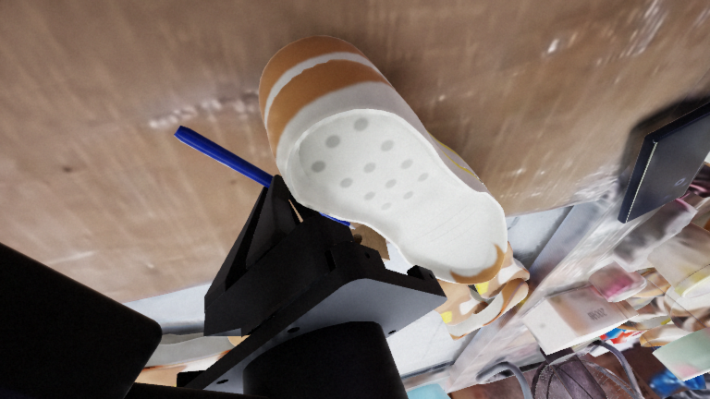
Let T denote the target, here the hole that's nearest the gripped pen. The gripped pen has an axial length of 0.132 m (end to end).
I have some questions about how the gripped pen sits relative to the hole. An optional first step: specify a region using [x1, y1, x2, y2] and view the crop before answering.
[300, 170, 400, 270]
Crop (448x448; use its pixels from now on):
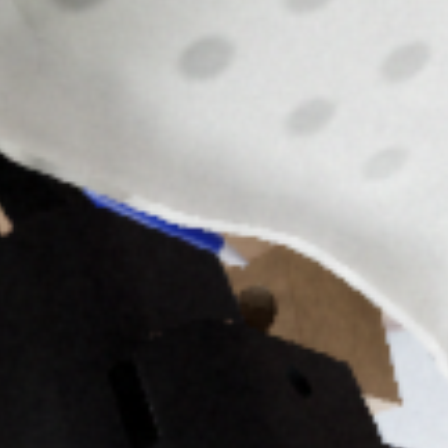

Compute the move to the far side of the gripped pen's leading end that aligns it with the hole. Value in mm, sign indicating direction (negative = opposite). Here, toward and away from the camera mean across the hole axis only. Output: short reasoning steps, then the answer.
Leading end at (244, 263), hole at (253, 311)
Gap along the axis ≈ 15.6 mm
Pushed straight in, it lands at (290, 280)
Its miss has a component of 25.4 px to the near side
Scale that way ≈ 4.57 px/mm
Offset = 25.4 / 4.57 = 5.6 mm
So: 5.6

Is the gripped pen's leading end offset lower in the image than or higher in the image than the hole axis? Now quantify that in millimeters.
higher, 7.5 mm

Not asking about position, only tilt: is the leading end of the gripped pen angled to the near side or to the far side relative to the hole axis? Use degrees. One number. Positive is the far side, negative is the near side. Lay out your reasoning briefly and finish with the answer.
If it were straight, the gripped pen would be seen about 35° from end-on
It's seen about 49° from end-on
Its tail end leans 49 - 35 = 14° to the far side, so its leading end points to the near side
So: -14

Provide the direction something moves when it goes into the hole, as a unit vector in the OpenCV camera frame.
[0.54, 0.28, 0.79]
